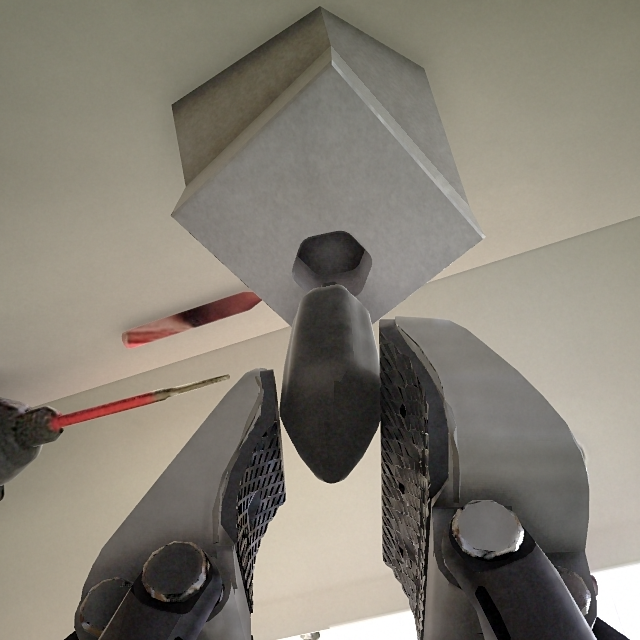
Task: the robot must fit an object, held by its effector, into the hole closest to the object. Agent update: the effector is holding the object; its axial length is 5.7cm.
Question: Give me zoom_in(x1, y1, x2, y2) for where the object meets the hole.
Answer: zoom_in(150, 30, 540, 420)
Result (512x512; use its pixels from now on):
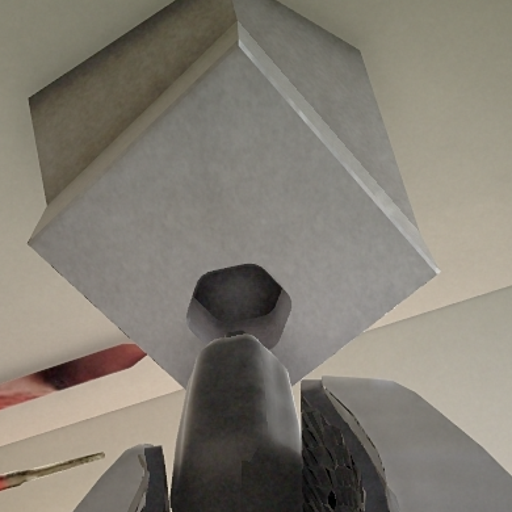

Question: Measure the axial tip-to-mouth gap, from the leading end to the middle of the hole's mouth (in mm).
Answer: 6.6 mm

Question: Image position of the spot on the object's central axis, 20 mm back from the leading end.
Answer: (237, 410)

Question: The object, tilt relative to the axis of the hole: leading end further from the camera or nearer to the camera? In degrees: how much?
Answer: Nearer, 5.1 degrees

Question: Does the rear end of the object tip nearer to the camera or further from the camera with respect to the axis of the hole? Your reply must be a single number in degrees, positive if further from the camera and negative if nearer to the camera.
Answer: 5.1

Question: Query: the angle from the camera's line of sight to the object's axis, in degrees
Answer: 32.1 degrees

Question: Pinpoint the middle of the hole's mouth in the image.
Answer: (238, 312)

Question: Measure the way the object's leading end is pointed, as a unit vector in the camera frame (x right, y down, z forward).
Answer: [0.01, -0.57, 0.83]

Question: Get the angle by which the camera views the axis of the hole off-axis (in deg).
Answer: 25.0 degrees

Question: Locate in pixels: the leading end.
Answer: (237, 343)

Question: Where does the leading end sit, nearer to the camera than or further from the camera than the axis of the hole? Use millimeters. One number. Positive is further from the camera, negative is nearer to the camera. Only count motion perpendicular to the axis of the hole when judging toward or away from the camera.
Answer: 3.0

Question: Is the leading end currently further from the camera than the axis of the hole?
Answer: Yes

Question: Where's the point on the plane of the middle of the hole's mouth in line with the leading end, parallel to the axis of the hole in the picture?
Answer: (237, 327)

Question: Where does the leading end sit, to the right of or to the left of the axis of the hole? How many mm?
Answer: Left, 0.4 mm

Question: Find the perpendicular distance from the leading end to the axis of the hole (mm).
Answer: 3.0 mm
